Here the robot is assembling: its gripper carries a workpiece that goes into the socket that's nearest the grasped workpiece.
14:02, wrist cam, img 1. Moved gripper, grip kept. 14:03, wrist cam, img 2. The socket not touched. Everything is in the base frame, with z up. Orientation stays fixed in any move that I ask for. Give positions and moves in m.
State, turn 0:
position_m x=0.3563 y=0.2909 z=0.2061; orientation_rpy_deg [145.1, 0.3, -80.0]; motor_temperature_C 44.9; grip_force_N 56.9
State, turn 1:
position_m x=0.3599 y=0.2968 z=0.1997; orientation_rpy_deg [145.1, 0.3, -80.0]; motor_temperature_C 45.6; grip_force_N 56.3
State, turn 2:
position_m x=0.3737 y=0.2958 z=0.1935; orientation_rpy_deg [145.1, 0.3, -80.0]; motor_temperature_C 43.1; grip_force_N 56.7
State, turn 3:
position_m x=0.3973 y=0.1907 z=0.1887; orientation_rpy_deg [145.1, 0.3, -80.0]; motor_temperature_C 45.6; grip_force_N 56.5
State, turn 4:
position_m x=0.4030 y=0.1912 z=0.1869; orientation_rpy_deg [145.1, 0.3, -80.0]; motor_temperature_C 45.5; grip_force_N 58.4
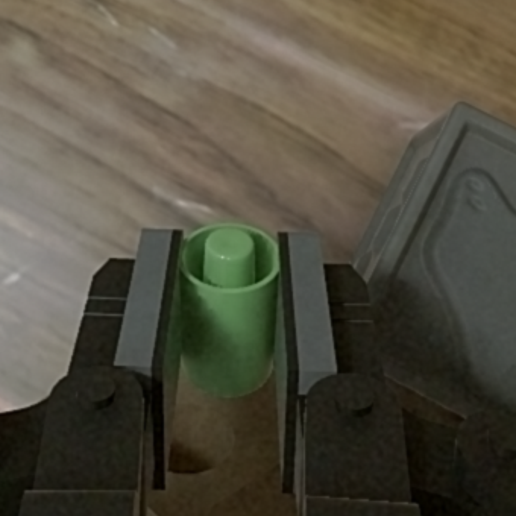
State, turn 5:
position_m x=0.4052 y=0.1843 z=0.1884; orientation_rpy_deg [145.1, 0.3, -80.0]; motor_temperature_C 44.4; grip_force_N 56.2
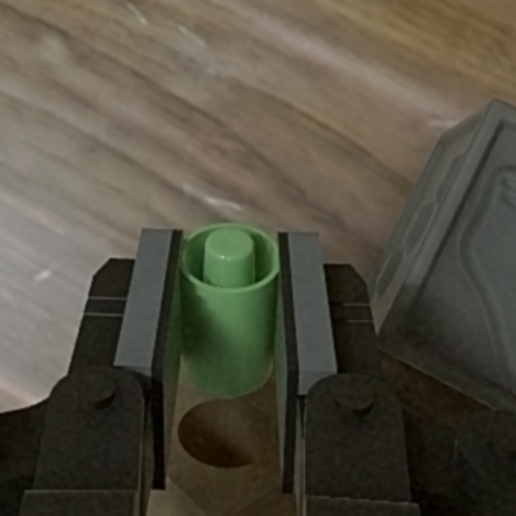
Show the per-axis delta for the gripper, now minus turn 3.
x=0.0079 y=-0.0064 z=-0.0003
